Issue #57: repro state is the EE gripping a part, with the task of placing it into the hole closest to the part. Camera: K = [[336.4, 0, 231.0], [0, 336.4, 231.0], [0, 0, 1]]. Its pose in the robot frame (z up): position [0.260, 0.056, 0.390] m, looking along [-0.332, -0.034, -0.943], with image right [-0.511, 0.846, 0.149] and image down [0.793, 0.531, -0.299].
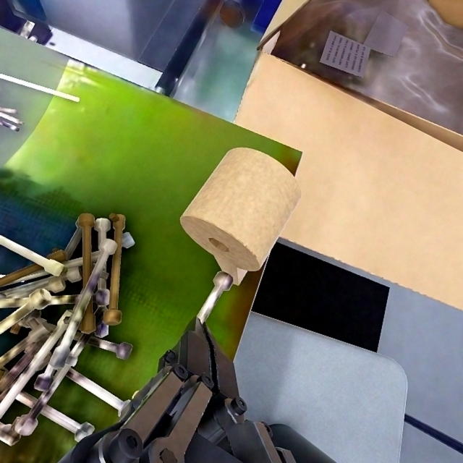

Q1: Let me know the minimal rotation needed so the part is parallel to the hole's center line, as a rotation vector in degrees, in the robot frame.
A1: [0, 4, -1]

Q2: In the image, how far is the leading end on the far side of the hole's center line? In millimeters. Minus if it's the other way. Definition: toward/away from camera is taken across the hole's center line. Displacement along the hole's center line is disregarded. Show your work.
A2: Leading end at x=226, y=275, hole at x=219, y=245
Gap along the axis ≈ 11.9 mm
Pushed straight in, it lands at x=237, y=258
Its miss has a component of 1.9 px away from the camera
Scale that way ≈ 0.47 px/mm
Offset = 1.9 / 0.47 = 4.0 mm
Answer: 4.0

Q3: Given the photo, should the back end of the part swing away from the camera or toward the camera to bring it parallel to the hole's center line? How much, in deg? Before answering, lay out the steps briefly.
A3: If it were straight, the part would be seen about 77° from end-on
It's seen about 73° from end-on
Its back end leans 77 - 73 = 4° toward the camera, so its leading end points away from the camera
Answer: Away, 4°

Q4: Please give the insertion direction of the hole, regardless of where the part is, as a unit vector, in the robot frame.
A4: [-1.00, 0.00, 0.00]

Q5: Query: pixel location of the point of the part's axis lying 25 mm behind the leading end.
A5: x=204, y=312

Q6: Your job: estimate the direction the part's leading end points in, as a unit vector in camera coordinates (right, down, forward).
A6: [0.49, -0.78, 0.40]

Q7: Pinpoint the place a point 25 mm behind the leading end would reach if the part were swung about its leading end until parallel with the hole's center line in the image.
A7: x=204, y=312

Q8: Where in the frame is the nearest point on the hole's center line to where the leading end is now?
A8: x=208, y=261
